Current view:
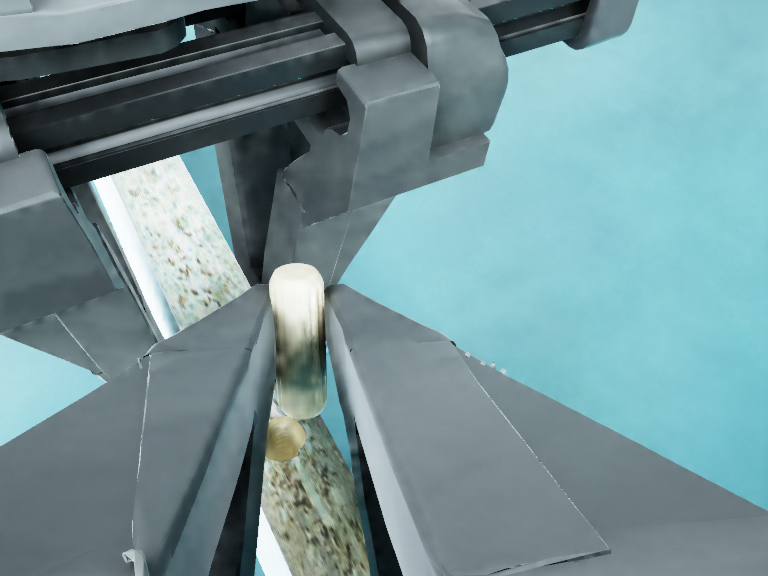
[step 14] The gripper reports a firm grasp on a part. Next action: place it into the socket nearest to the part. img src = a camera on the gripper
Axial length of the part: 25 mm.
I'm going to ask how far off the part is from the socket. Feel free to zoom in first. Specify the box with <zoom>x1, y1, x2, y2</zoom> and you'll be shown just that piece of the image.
<zoom>200, 180, 490, 470</zoom>
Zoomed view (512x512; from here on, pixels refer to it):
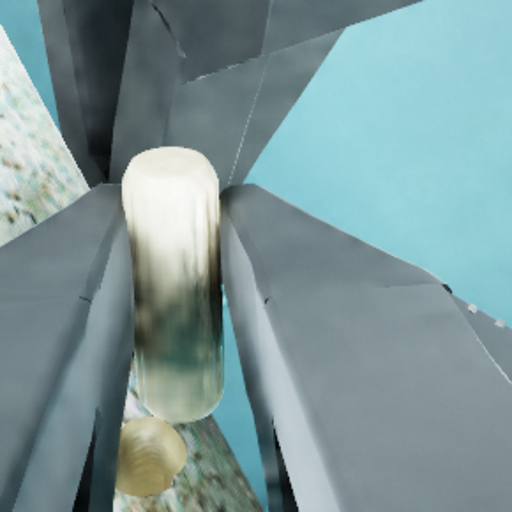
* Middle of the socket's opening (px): [145, 455]
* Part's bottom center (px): [182, 404]
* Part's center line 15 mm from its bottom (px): [174, 262]
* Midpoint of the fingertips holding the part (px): [176, 202]
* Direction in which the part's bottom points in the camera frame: [-0.01, 0.89, 0.46]
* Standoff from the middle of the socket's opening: 0.0087 m
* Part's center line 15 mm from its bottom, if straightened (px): [178, 315]
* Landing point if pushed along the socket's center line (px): [183, 448]
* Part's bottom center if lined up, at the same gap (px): [141, 412]

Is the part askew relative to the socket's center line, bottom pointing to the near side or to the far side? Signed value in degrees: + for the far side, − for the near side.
-25

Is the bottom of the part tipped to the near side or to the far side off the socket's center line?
Near side
